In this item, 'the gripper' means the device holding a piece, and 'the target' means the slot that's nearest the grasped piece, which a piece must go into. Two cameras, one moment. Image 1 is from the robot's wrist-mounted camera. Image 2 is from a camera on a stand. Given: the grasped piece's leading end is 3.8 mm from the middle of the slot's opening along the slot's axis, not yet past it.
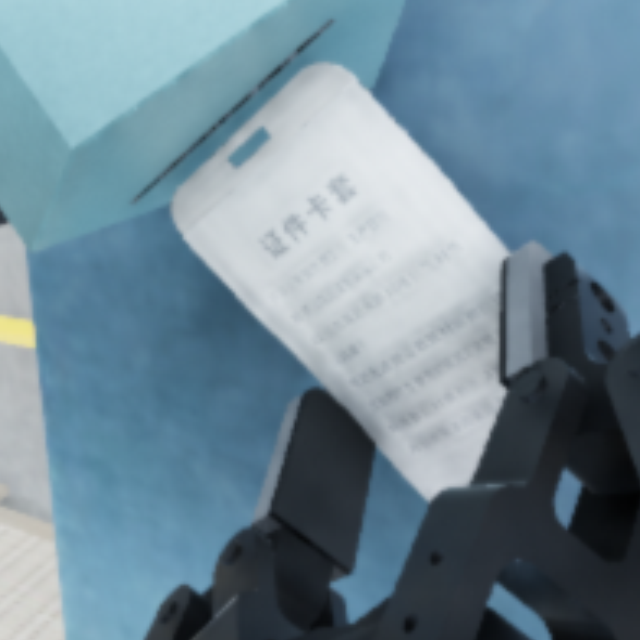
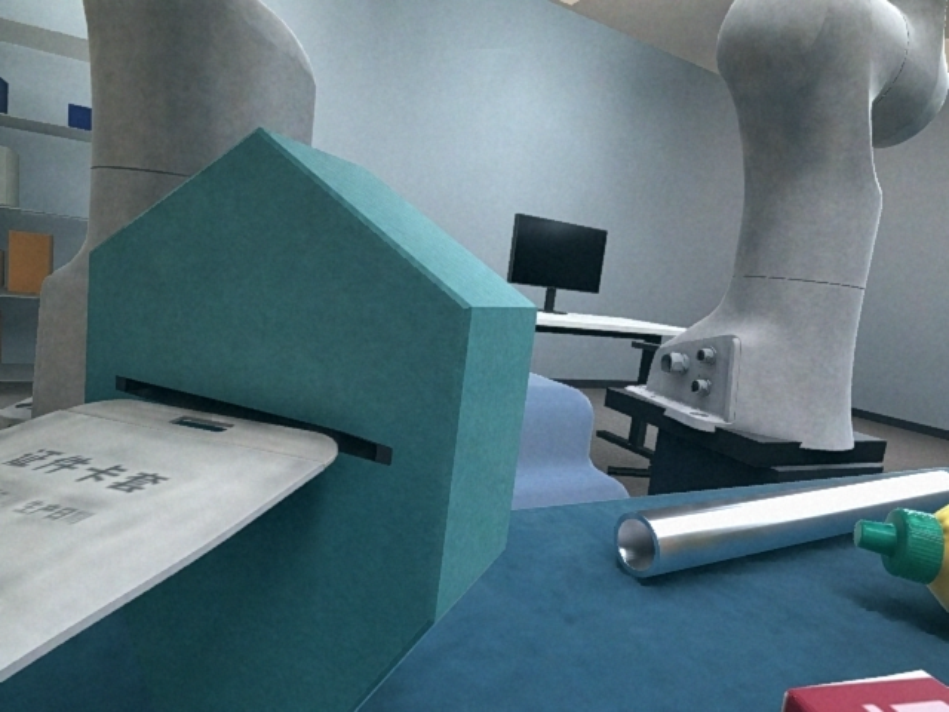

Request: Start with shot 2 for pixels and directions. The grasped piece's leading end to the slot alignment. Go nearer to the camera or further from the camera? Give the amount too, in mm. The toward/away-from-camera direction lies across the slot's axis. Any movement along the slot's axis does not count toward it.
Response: 0.2 mm further

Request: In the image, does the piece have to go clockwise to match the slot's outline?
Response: Yes.

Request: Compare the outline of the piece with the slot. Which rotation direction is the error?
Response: Counterclockwise
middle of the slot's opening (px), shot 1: (224, 119)
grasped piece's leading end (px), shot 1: (234, 133)
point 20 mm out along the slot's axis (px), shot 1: (279, 195)
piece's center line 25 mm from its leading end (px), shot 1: (314, 220)
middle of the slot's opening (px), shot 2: (236, 413)
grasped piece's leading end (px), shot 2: (220, 416)
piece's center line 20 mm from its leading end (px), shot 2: (109, 466)
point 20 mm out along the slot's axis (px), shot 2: (129, 436)
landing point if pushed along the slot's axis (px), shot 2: (237, 412)
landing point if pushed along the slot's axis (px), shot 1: (224, 118)
